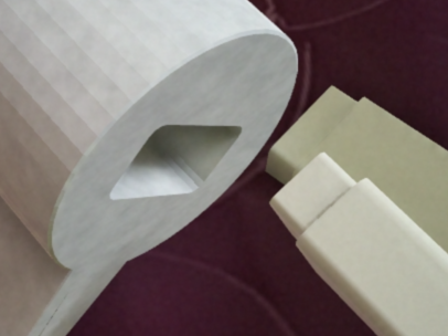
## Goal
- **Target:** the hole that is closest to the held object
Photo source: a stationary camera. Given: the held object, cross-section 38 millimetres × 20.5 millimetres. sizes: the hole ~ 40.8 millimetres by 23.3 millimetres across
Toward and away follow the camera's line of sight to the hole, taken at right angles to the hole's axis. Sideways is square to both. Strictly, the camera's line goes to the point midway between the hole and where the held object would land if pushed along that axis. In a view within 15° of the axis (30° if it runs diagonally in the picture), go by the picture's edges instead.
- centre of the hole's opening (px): (178,161)
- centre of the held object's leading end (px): (307,196)
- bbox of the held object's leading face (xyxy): [267, 149, 341, 236]
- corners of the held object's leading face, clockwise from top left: (267,201), (323,149), (341,191), (293,236)
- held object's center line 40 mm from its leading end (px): (434,321)
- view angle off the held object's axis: 73 degrees
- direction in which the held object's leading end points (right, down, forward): [-0.60, -0.70, 0.40]

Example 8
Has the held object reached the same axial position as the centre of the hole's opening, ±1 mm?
no
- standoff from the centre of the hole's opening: 28.9 mm
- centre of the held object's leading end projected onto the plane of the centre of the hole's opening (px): (226,116)
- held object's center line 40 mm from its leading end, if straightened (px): (434,322)

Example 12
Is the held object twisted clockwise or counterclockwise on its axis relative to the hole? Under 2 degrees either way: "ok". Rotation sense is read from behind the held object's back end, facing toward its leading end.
clockwise

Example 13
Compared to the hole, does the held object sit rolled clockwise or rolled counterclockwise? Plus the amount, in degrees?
clockwise, 24 degrees

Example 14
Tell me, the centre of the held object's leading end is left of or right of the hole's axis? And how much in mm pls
right, 16.0 mm

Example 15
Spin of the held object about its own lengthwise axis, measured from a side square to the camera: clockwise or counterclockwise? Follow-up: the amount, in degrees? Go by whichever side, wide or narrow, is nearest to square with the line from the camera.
clockwise, 5 degrees

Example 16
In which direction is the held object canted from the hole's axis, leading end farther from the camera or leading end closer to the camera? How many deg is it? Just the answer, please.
farther, 1 degree
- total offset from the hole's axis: 16.1 mm
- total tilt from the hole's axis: 1 degree
